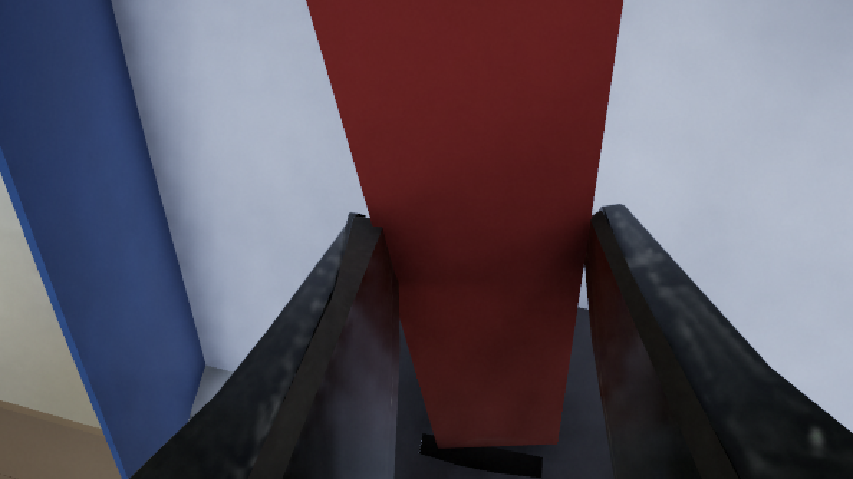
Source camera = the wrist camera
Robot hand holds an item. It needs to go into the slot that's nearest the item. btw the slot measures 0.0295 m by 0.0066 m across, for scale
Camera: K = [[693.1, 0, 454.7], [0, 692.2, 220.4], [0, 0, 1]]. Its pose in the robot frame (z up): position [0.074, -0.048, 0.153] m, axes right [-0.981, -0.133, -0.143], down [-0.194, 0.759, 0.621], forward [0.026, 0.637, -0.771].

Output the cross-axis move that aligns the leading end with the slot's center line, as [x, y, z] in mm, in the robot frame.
[2.3, 0.0, 0.3]

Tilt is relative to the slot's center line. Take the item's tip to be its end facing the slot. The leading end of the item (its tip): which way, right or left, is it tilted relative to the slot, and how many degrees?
Right, 8°

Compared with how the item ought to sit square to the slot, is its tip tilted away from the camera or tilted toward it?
Away from the camera

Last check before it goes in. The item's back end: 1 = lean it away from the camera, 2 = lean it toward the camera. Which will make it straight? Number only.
1

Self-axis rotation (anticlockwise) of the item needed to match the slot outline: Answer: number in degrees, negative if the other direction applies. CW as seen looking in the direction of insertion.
-9

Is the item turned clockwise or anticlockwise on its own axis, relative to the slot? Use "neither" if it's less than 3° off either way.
Anticlockwise

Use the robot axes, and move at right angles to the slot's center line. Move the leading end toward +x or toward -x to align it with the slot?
+x

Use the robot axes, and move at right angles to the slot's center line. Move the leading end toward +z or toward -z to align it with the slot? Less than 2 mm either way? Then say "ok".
ok

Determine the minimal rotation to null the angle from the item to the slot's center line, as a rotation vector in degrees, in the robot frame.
[15, 0, -10]

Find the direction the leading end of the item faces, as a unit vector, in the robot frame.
[-0.17, 0.95, -0.26]
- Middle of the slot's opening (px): (481, 457)
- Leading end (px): (497, 438)
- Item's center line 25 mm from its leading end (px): (493, 396)
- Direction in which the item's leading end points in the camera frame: [0.08, 0.59, 0.80]

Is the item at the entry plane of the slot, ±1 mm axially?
No
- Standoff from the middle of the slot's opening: 9 mm
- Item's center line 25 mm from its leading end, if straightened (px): (517, 370)
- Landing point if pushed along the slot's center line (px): (490, 458)
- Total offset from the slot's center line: 2 mm
